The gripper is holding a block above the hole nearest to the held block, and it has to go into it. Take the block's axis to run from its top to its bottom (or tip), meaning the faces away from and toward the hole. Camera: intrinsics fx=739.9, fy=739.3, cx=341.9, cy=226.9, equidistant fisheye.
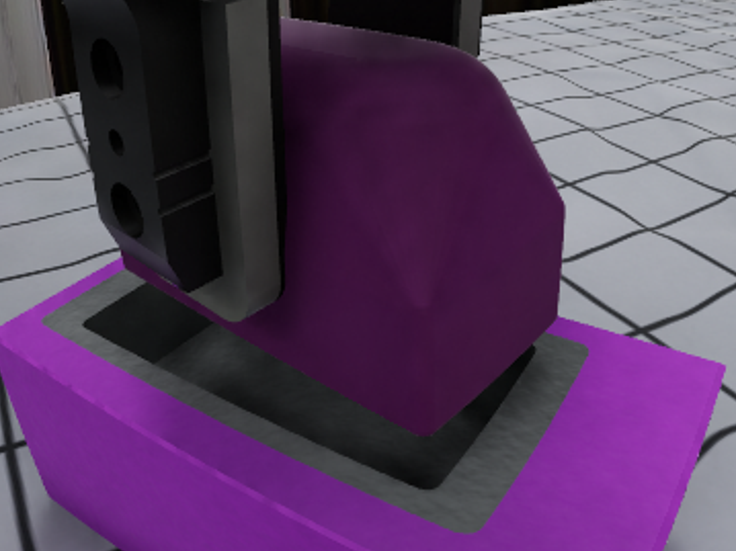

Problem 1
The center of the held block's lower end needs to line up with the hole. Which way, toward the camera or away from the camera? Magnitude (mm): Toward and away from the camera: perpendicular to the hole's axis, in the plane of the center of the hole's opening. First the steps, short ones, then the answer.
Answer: Bottom at (321, 293), hole at (296, 338)
Gap along the axis ≈ 6.8 mm
Pushed straight in, it lands at (324, 331)
Its miss has a component of 4.9 px away from the camera
Scale that way ≈ 3.85 px/mm
Offset = 4.9 / 3.85 = 1.3 mm
So: 1.3 mm toward
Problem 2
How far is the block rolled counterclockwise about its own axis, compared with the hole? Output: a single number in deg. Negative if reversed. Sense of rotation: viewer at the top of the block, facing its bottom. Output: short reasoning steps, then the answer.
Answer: Across its bottom, its midline runs from (240, 340) to (390, 253)
Matched to the hole, that would run from (251, 345) to (379, 249)
So it's rolled about 8° clockwise
So: -8
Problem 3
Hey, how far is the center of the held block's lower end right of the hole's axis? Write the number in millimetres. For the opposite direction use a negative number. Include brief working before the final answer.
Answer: Bottom at (321, 293), hole at (296, 338)
Gap along the axis ≈ 6.8 mm
Pushed straight in, it lands at (324, 331)
Its miss has a component of 28.8 px right
Scale that way ≈ 6.71 px/mm
Offset = 28.8 / 6.71 = 4.3 mm
So: +4.3
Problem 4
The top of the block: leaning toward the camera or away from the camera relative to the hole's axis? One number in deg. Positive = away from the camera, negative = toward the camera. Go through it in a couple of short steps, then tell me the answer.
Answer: If it were straight, the block would be seen about 58° from end-on
It's seen about 59° from end-on
Its top leans 59 - 58 = 1° away from the camera, so its bottom points toward the camera
So: +1
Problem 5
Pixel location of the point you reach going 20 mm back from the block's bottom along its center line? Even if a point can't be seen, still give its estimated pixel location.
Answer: (312, 164)
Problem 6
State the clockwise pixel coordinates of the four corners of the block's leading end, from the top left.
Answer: (119, 268), (260, 204), (564, 318), (426, 442)
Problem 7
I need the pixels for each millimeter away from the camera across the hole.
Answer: 3.9
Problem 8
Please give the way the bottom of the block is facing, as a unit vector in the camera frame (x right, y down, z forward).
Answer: [0.05, 0.90, 0.44]
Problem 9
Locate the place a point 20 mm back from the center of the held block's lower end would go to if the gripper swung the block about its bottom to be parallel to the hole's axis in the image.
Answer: (313, 165)
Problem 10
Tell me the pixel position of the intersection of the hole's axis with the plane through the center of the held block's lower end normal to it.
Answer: (292, 300)
